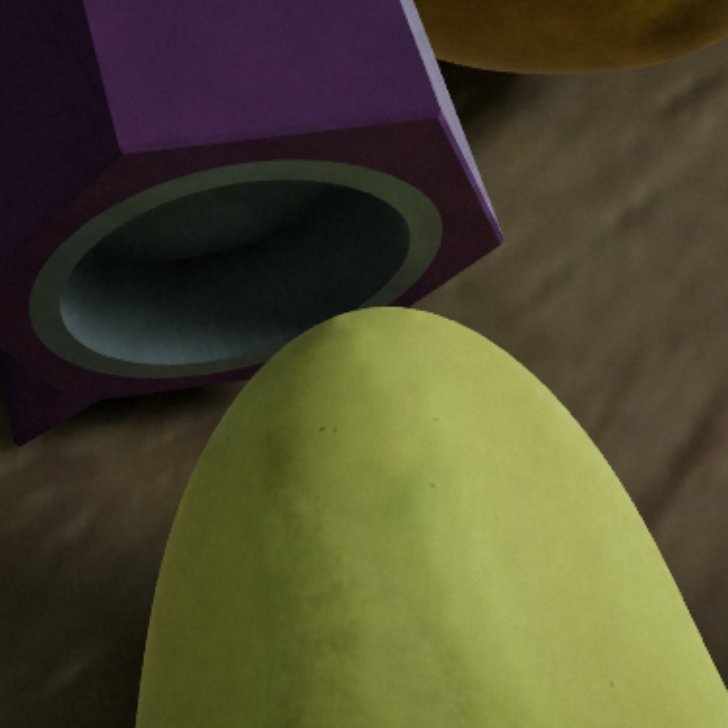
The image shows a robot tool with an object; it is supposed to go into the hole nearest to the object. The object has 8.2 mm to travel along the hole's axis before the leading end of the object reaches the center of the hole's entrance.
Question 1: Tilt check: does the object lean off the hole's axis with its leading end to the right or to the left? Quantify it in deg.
right, 12°
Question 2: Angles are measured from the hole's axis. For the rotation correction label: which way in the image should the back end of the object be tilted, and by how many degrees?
Right, 12°
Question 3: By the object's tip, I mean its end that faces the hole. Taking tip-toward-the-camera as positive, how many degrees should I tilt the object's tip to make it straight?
-2 degrees
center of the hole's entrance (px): (233, 278)
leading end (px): (379, 318)
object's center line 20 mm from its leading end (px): (396, 514)
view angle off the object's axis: 67°
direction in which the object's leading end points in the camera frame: [0.03, -0.92, 0.40]
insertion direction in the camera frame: [-0.16, -0.86, 0.48]
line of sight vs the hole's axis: 62°
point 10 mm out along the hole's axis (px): (257, 364)
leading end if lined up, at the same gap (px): (253, 348)
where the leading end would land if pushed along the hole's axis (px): (356, 247)
